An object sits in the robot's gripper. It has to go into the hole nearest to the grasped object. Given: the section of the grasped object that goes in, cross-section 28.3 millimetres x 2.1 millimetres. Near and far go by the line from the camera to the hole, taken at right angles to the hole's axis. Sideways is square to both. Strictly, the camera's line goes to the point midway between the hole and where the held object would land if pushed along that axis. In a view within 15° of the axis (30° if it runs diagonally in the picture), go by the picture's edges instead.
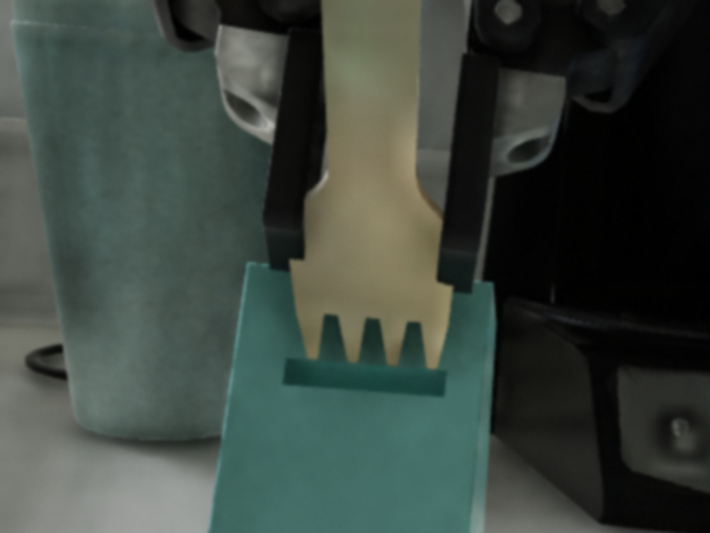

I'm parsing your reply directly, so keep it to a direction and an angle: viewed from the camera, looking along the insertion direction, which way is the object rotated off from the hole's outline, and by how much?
counterclockwise 2°
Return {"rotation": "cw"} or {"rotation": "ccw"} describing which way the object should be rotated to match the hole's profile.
{"rotation": "cw"}
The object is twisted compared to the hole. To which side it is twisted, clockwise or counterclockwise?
Counterclockwise
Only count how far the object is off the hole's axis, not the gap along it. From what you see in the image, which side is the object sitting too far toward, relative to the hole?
The right
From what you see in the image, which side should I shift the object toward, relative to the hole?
The left
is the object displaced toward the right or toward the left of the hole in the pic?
toward the right
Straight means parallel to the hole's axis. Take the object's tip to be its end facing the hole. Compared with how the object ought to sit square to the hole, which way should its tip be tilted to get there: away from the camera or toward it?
Away from the camera
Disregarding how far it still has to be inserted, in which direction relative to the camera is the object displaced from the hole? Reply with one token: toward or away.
away
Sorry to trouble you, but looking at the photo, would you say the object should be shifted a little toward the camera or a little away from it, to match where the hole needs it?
toward
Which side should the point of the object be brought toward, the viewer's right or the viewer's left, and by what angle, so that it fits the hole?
The viewer's right, 11°
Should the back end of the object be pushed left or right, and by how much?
Left, 11°
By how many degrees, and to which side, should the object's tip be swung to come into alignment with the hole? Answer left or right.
11 degrees, right
